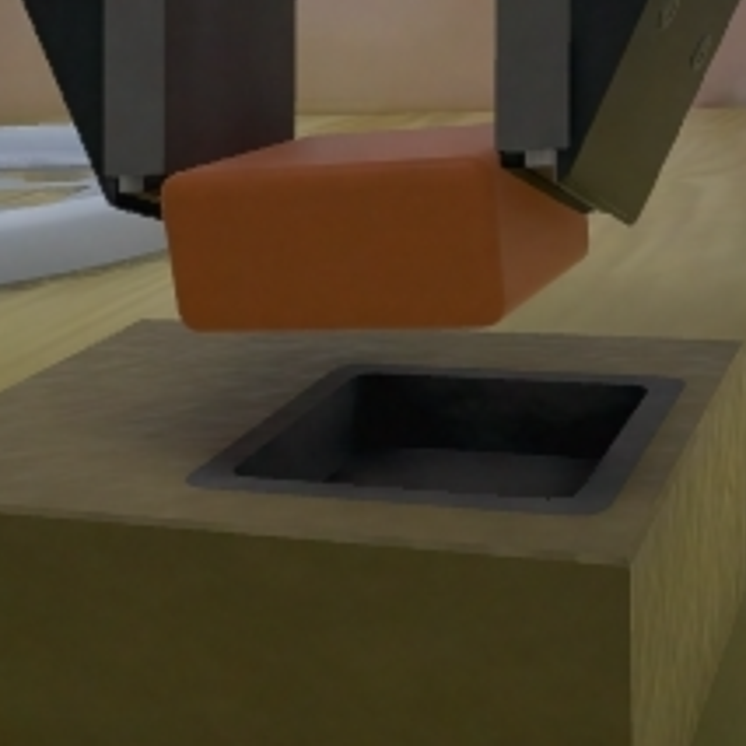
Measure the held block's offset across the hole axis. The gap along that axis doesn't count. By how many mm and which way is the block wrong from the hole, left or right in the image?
4.6 mm left

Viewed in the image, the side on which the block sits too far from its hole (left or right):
Left

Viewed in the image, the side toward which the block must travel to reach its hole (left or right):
Right

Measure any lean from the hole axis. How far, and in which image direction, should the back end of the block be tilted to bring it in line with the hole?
2° to the right

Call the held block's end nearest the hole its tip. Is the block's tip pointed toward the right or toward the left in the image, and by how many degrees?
Toward the right, 2°

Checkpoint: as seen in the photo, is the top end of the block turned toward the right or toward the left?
left

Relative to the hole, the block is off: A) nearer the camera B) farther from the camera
A

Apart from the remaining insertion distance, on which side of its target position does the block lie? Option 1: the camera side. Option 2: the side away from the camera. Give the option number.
1

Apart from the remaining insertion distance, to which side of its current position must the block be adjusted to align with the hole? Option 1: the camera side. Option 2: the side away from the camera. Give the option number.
2

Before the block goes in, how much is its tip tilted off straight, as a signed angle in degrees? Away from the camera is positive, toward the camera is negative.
-3°

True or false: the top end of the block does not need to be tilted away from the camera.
True
